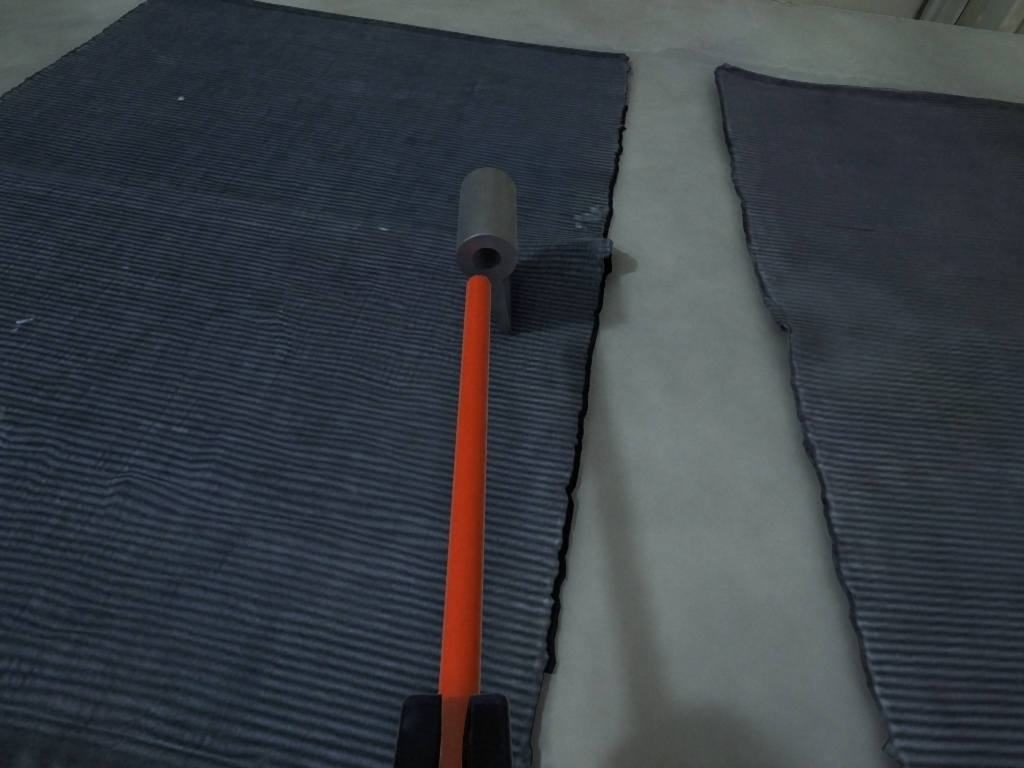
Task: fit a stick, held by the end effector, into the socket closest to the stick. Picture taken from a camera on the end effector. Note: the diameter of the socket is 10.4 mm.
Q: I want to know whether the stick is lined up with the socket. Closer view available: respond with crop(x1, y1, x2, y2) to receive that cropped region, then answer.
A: crop(410, 230, 530, 350)
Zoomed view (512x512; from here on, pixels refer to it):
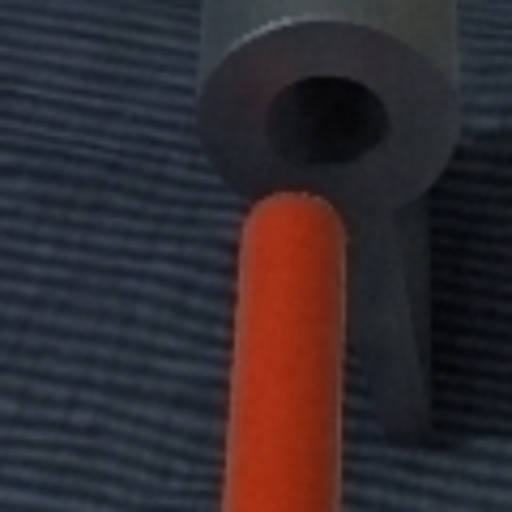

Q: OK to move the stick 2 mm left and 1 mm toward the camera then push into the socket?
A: Not yet. That move goes the wrong way. Swing the stick's rear end 3° away from the camera, pivoting on its leading end. Move the stick 2 mm right and 1 mm toward the camera. Then guide it straight in.
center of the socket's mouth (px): x=327, y=126
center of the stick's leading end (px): x=294, y=232
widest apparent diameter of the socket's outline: 128 px
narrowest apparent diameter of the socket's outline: 99 px
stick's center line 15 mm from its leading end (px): x=288, y=360
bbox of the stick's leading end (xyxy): [242, 191, 345, 272]
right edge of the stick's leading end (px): x=346, y=234
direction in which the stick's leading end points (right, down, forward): [-0.01, -0.75, 0.66]
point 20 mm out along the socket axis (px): x=323, y=298
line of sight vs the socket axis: 40°
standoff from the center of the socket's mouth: 12 mm
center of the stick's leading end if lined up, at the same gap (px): x=325, y=223
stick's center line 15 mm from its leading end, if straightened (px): x=289, y=368
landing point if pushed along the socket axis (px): x=297, y=134
